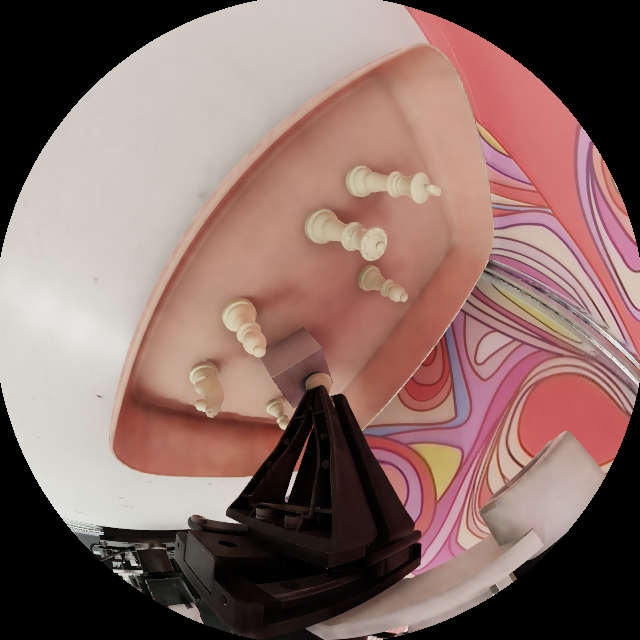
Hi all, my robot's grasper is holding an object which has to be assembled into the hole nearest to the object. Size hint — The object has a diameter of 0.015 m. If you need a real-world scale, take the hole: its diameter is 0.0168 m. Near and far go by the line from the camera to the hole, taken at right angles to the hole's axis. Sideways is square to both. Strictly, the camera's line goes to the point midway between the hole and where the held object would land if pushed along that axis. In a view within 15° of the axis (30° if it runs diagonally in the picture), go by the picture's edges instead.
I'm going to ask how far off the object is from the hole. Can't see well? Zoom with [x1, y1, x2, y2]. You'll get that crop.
[270, 340, 370, 440]
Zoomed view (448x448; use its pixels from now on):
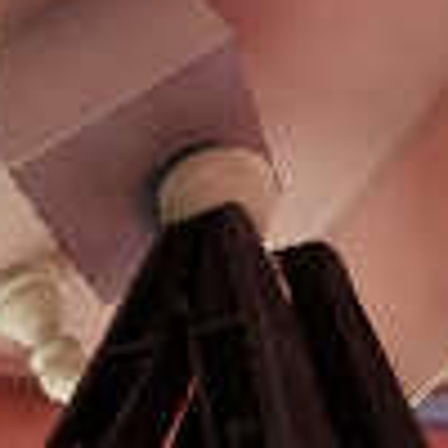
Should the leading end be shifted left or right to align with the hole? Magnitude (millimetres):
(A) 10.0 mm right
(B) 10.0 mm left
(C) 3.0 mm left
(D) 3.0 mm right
C
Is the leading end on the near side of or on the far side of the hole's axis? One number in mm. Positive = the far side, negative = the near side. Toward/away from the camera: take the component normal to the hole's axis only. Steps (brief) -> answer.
Leading end at [216, 189], hole at [186, 188]
Gap along the axis ≈ 5.4 mm
Pushed straight in, it lands at [195, 162]
Its miss has a component of 15.5 px to the near side
Scale that way ≈ 4.16 px/mm
Offset = 15.5 / 4.16 = 3.7 mm
Answer: -3.7
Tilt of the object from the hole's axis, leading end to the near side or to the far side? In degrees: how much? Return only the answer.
13° to the far side
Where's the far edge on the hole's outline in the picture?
[207, 213]
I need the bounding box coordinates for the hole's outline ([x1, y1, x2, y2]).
[132, 140, 239, 232]
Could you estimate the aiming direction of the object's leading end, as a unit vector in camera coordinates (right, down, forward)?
[-0.22, -0.48, 0.85]
